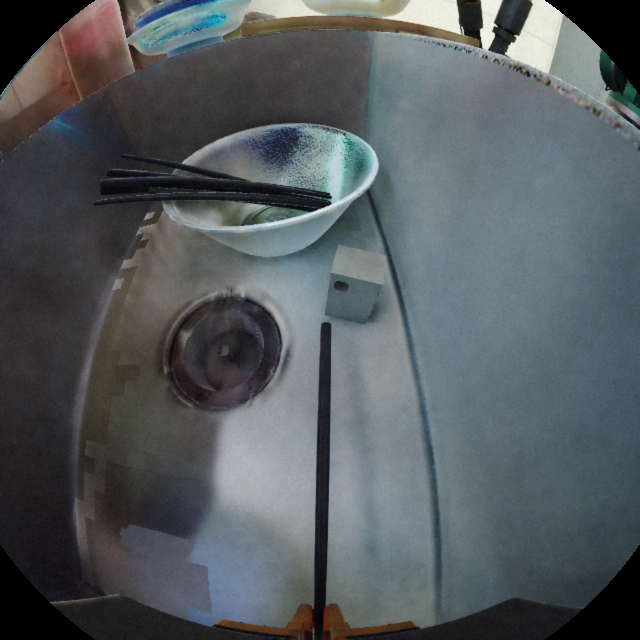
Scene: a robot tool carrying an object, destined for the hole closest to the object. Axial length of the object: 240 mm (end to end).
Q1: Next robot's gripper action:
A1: Swing the object's tail end 11.1° to the left and 9.2° further from the camera, pivoting on its leading end. Move the object 3.9 mm to the right and 10.0 mm nearer to the camera. Then push it straight in.
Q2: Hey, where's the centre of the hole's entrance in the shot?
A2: (341, 286)
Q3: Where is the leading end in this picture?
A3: (325, 324)
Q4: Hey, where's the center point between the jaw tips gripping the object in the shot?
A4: (318, 614)
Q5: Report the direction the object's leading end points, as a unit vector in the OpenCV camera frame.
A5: [0.02, -0.80, 0.60]
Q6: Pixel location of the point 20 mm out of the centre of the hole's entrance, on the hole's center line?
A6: (335, 310)
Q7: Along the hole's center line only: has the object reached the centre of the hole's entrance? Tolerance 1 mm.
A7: no
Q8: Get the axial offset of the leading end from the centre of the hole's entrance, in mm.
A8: 27.3
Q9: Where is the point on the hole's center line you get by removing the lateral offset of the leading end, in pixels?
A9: (333, 319)
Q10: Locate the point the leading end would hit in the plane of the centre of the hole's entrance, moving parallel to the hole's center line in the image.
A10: (334, 292)
